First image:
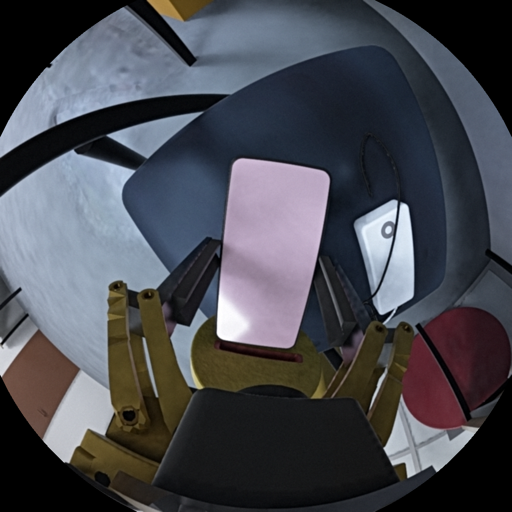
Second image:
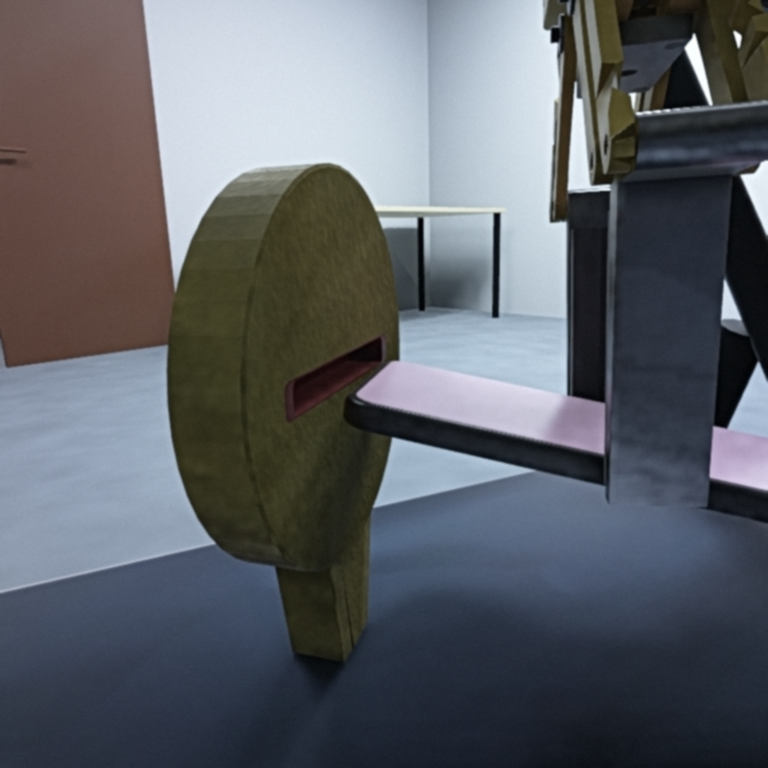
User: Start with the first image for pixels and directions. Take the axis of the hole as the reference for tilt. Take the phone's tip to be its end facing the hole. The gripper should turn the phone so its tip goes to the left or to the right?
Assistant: So the tip goes to the left.
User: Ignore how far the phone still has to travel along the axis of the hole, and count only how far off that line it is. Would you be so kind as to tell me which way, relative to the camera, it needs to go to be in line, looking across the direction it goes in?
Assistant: Toward the camera
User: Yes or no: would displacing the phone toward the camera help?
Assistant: Yes
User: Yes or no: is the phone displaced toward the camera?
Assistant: No
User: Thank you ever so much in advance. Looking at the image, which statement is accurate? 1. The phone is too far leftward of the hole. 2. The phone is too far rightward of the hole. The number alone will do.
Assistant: 1
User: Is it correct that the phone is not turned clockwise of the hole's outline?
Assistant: No
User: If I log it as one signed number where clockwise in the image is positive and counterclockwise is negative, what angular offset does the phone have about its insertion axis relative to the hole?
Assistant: 3°
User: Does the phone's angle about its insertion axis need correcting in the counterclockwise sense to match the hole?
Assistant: Yes.
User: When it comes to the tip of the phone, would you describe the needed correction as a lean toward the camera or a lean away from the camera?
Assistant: Away
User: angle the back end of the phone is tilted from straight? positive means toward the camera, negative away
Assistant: -9°
